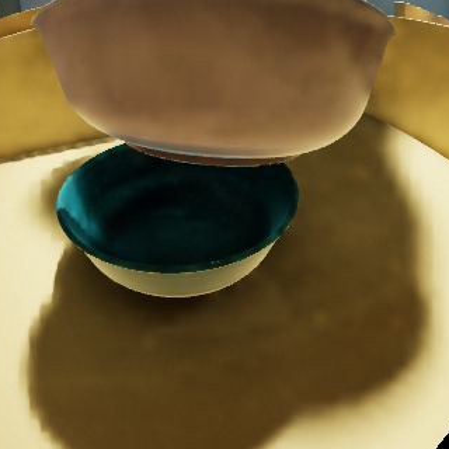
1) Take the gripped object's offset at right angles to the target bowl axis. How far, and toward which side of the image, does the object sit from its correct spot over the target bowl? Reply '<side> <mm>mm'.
right 16.6mm

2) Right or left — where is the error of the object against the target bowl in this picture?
Right

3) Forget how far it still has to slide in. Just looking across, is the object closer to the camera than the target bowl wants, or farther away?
closer

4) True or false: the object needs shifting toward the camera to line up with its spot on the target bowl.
False

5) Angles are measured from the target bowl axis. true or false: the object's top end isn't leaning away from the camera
false

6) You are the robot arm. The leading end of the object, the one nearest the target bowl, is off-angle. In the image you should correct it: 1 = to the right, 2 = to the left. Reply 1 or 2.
1

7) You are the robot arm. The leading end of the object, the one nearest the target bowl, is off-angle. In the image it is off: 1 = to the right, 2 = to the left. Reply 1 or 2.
2

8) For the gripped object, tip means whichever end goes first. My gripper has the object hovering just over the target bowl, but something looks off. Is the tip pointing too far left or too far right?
Too far left.
